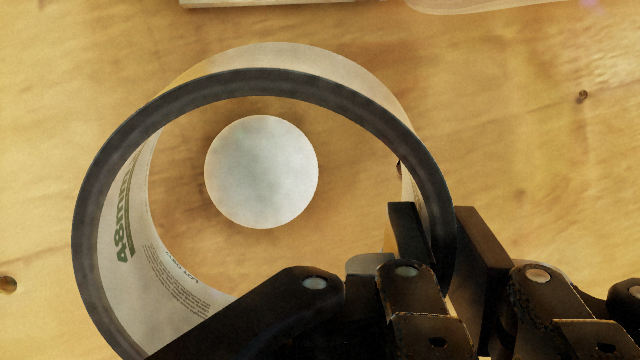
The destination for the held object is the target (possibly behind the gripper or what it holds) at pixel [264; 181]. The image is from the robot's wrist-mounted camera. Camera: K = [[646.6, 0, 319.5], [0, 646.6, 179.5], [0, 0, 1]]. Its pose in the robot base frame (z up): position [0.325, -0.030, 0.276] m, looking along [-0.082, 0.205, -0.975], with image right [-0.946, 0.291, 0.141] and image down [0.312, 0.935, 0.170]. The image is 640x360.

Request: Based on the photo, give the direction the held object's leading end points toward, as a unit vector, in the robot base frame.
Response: [-0.18, -0.10, -0.98]
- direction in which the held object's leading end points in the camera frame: [0.00, -0.31, 0.95]
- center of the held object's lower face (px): (273, 188)
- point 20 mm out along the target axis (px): (268, 193)
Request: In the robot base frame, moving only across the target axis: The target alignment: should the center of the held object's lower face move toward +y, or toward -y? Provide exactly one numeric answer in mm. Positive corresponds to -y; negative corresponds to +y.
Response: 1.0
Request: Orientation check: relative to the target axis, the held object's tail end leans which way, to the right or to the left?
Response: left
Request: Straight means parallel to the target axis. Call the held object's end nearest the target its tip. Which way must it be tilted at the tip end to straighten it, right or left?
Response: left
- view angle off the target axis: 10°
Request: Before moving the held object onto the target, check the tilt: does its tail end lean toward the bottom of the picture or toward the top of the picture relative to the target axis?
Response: down
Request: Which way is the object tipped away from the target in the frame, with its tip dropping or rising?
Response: rising
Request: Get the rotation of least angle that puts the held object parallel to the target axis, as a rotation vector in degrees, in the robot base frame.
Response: [6, -10, 0]
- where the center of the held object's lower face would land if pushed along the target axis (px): (271, 182)
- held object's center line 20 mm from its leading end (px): (268, 211)
